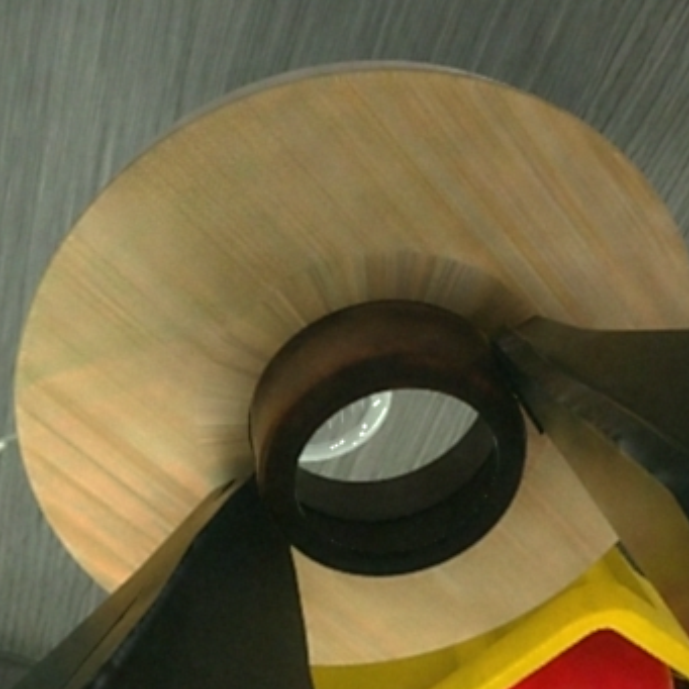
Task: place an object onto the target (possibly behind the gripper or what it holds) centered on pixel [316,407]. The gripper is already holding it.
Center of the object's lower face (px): (373, 381)
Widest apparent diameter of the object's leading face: 634 px
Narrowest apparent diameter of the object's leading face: 544 px
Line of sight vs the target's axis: 43 degrees
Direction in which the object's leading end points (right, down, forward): [-0.15, -0.34, 0.93]
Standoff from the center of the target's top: 11.1 mm
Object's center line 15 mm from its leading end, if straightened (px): (389, 438)
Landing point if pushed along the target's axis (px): (363, 346)
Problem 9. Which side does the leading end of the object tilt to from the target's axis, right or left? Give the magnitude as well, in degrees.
Right, 1 degree
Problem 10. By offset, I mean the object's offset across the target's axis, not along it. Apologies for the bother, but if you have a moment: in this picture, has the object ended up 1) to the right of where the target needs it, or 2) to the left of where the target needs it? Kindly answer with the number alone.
1
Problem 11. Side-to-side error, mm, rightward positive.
12.4 mm
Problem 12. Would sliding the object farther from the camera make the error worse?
No
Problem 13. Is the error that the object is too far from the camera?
No
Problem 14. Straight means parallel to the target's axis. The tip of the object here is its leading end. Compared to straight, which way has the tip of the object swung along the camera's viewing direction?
Away from the camera
